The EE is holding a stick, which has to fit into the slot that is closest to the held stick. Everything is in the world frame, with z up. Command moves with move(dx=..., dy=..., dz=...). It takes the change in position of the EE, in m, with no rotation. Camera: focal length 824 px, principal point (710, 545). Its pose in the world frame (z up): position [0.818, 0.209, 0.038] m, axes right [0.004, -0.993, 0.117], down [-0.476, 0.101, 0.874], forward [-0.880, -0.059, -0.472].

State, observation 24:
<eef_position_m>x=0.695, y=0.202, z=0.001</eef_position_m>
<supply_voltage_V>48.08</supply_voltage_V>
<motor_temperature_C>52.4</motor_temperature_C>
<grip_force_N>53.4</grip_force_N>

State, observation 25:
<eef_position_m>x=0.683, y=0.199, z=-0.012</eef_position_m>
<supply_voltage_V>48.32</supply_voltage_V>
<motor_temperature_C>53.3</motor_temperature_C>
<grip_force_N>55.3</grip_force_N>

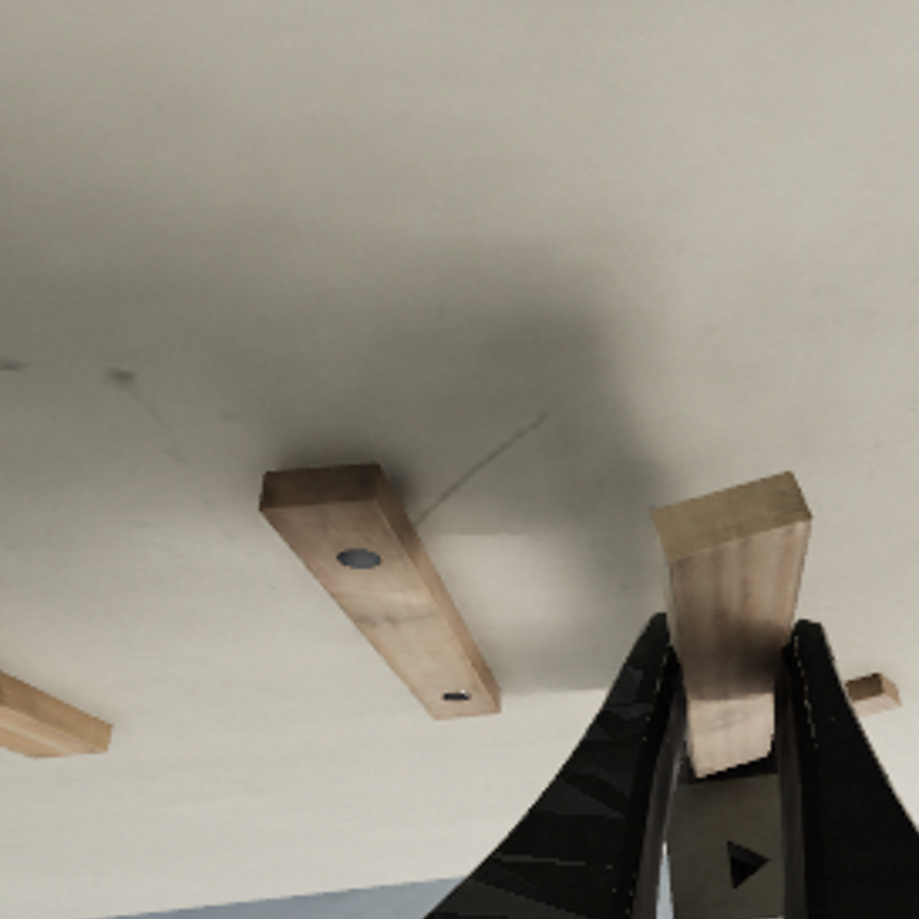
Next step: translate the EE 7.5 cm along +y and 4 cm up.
move(dx=0.000, dy=0.075, dz=0.040)
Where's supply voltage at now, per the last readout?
48.32 V
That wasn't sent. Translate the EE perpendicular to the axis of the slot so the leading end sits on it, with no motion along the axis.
move(dx=0.000, dy=0.000, dz=0.000)
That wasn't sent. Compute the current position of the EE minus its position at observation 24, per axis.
x=-0.012, y=-0.003, z=-0.013
